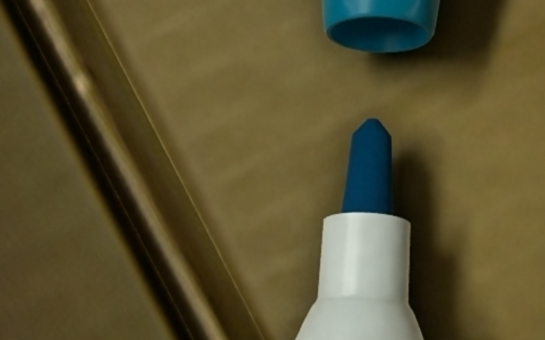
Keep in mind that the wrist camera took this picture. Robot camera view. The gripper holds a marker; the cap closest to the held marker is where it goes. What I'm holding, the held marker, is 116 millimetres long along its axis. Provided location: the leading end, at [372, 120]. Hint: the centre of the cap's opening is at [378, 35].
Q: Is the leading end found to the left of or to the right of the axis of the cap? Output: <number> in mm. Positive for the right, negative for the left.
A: 0
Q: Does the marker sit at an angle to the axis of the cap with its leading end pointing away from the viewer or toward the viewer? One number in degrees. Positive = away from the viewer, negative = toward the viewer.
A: 6
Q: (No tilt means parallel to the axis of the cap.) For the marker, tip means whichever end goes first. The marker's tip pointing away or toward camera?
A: away
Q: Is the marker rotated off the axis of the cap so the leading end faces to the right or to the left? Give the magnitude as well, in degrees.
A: 0°
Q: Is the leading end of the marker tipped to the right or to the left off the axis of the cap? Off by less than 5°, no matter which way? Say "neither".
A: neither
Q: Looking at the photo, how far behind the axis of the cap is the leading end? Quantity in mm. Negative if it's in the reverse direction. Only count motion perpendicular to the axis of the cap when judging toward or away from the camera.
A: 2
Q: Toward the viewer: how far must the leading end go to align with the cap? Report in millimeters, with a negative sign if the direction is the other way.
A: 2
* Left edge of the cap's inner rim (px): [329, 33]
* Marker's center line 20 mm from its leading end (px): [363, 291]
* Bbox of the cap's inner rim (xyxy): [330, 17, 427, 51]
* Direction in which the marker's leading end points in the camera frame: [0.05, -1.00, 0.03]
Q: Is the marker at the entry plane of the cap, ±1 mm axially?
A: No
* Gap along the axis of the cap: 9 mm
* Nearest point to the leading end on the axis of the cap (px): [374, 115]
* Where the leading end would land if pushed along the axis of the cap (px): [376, 42]
